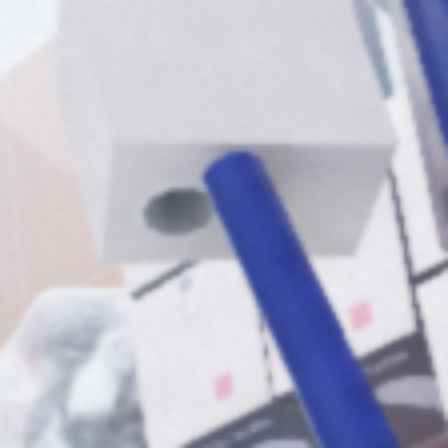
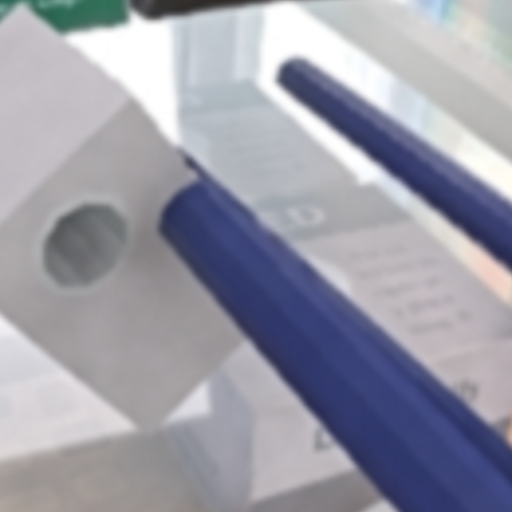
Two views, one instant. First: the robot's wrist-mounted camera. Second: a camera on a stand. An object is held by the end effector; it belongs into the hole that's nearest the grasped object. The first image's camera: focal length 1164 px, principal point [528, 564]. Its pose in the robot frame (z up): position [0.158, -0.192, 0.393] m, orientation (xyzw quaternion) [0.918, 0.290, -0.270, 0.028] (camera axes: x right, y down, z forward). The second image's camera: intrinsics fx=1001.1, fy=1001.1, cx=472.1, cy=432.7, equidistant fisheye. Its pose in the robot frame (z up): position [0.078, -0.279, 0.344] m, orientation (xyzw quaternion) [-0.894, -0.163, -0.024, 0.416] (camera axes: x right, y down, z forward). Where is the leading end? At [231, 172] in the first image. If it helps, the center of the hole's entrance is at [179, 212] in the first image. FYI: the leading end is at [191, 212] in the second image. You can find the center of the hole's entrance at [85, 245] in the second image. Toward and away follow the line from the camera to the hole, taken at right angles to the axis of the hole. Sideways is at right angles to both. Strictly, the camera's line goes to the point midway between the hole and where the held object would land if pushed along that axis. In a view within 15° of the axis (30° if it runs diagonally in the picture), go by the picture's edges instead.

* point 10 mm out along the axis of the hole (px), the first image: [196, 275]
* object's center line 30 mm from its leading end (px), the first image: [327, 377]
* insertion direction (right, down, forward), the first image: [-0.31, -0.90, 0.30]
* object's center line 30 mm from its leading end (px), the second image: [372, 411]
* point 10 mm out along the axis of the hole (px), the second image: [129, 295]
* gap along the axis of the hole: 0.20 cm
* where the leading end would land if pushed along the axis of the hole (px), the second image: [182, 203]
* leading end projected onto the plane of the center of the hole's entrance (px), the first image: [228, 159]
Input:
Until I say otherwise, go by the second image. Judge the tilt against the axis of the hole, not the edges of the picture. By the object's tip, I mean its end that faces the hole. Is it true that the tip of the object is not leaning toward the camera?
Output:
No
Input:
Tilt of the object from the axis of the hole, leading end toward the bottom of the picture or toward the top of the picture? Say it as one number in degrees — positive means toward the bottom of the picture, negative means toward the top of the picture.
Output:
-4
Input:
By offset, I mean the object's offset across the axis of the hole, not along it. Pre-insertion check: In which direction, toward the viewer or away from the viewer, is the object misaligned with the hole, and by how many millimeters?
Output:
Away from the viewer, 5.3 mm
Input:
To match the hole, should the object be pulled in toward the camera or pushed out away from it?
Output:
Pulled in
